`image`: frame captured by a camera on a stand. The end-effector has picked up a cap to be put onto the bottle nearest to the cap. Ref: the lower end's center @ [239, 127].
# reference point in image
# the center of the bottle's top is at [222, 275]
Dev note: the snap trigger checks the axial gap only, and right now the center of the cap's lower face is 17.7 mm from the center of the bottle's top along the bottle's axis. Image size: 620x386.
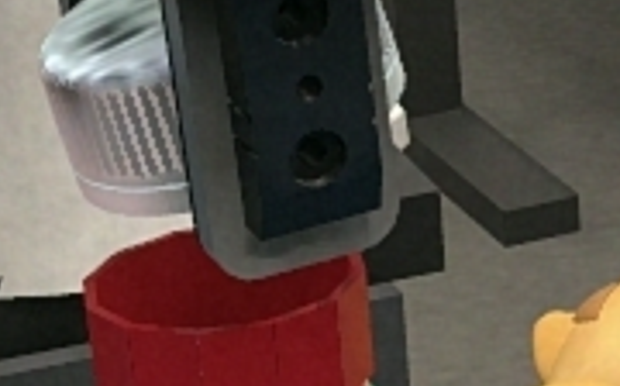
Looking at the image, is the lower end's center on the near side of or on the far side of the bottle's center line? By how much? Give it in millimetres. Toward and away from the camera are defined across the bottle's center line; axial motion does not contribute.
1 mm to the far side

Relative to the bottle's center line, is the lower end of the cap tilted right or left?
right

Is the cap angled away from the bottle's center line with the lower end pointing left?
no

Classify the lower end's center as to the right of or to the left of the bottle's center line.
right

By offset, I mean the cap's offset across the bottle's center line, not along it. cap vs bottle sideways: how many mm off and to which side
4 mm, right

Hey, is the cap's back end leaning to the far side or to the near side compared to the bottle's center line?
near side

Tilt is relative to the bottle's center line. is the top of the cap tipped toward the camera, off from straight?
yes
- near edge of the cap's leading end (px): [249, 197]
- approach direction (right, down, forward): [0.14, 0.88, 0.46]
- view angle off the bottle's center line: 68 degrees
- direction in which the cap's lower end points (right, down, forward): [0.36, 0.80, 0.48]
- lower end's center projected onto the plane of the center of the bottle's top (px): [253, 267]
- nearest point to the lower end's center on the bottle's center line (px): [207, 135]
